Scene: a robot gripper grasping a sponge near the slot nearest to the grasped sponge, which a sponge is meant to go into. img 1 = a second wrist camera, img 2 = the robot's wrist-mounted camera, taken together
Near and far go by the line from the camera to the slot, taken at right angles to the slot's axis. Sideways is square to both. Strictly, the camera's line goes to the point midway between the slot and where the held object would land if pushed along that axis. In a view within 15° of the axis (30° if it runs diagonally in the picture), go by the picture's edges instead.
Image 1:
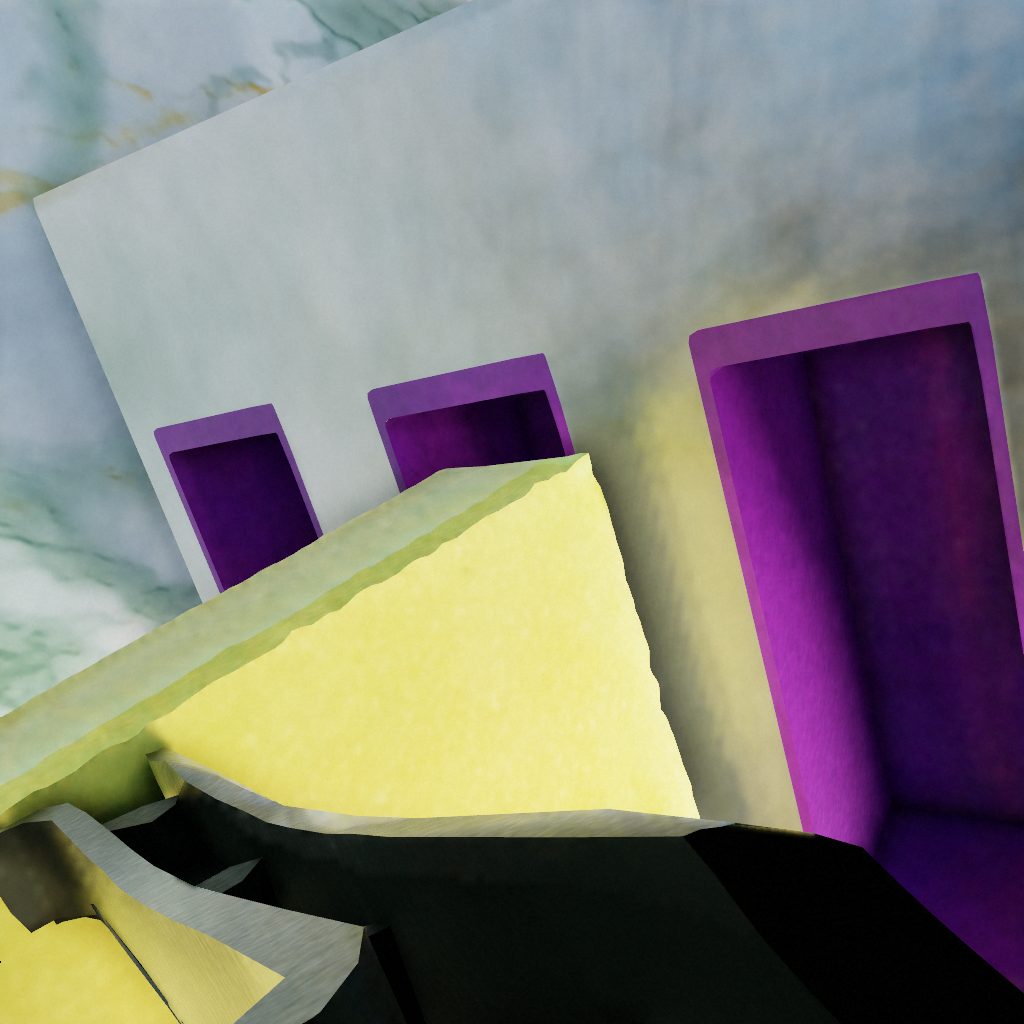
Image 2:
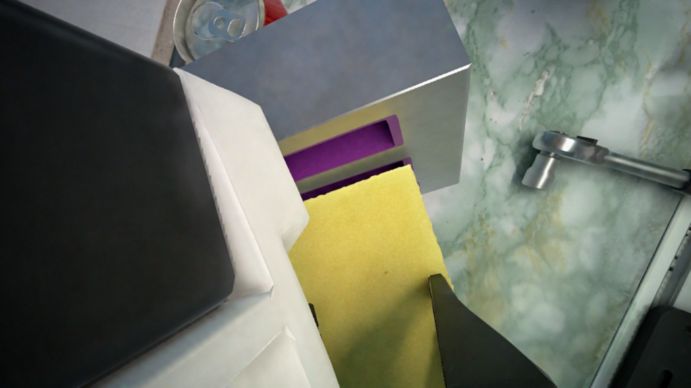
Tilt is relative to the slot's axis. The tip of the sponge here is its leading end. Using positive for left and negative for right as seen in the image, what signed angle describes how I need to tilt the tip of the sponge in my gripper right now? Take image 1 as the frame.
8°
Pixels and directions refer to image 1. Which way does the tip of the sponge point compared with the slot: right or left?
Right
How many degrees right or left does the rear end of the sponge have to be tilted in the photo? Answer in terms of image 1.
8° right.
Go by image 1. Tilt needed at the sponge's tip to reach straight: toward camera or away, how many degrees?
Away, 9°
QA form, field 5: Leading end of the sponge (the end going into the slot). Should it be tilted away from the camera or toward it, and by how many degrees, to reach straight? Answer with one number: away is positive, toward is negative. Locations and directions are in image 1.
9°
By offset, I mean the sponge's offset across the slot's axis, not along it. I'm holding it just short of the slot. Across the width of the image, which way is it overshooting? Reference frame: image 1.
To the right.
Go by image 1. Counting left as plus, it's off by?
-9 mm
